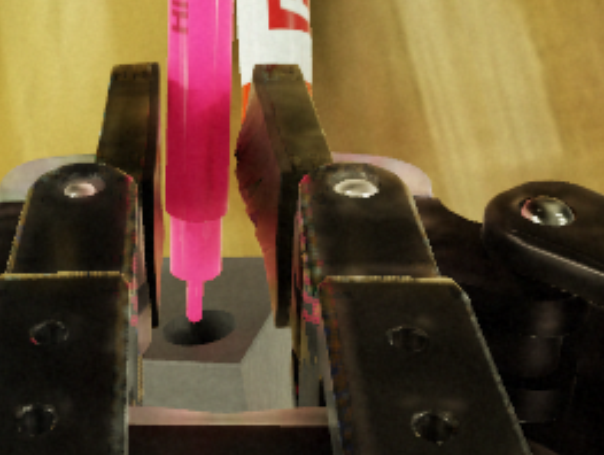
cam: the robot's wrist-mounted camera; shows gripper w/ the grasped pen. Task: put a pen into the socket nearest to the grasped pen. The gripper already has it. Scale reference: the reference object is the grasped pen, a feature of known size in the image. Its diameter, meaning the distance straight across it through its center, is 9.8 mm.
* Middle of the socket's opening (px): (199, 327)
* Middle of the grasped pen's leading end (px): (194, 321)
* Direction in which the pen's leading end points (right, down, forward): [0.00, 0.95, 0.30]
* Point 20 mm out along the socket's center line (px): (178, 212)
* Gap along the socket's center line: 2 mm
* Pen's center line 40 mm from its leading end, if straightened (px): (150, 81)
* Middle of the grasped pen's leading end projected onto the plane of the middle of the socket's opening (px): (197, 334)
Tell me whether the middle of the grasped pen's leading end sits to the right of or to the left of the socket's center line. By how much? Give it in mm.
Left, 1 mm
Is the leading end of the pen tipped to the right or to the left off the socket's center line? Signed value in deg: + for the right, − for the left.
-9.8
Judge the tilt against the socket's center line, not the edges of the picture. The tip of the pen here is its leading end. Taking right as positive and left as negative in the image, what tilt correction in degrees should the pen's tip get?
9.8°
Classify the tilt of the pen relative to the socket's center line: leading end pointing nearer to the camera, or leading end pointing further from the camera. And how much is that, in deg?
Further, 7.9°
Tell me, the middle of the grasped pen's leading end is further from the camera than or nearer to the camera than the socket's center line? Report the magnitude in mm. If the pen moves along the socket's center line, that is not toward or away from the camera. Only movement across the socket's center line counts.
Nearer, 2 mm
